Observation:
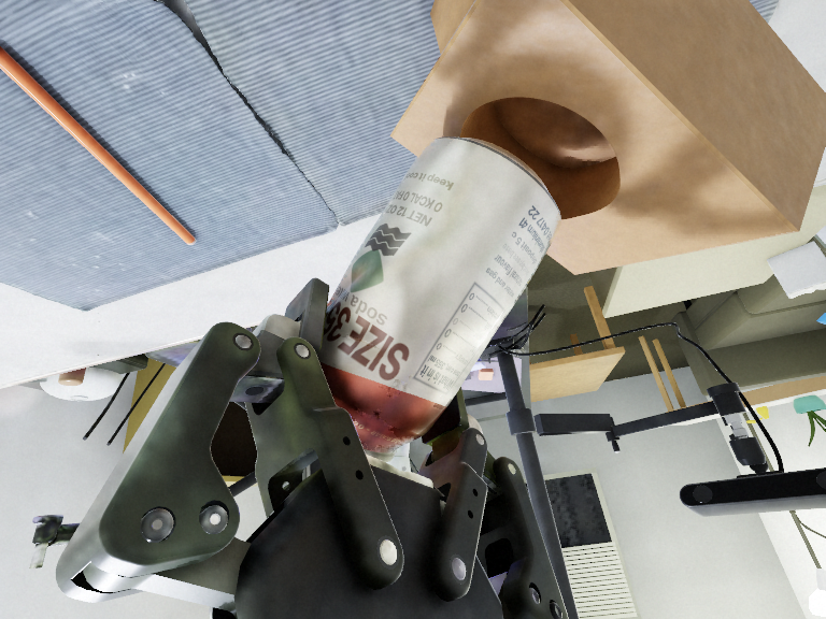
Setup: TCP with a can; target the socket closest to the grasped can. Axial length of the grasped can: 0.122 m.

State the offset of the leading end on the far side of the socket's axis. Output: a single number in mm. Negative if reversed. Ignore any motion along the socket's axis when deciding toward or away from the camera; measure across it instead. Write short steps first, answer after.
Leading end at (500, 181), socket at (534, 168)
Gap along the axis ≈ 9.7 mm
Pushed straight in, it lands at (510, 163)
Its miss has a component of 5.8 px to the far side
Scale that way ≈ 1.52 px/mm
Offset = 5.8 / 1.52 = 3.8 mm
Answer: 3.8
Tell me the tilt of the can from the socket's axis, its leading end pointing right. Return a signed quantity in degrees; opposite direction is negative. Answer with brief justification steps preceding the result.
Leading end at (500, 181)
50 mm back along its center line: (435, 277)
If it were straight, that would be at (449, 279)
The difference has a component of 13.6 px left
At about 2.42 px/mm, that's 13.6 / 2.42 = 5.6 mm
Its rear end leans asin(5.6 / 50) = 6° that way, so its leading end points right
Answer: 6
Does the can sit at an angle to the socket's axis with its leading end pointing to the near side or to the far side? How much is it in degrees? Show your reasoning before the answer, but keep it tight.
If it were straight, the can would be seen about 56° from end-on
It's seen about 68° from end-on
Its rear end leans 68 - 56 = 12° to the far side, so its leading end points to the near side
Answer: 12° to the near side
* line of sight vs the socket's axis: 53°
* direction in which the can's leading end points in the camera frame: [0.56, -0.83, 0.03]
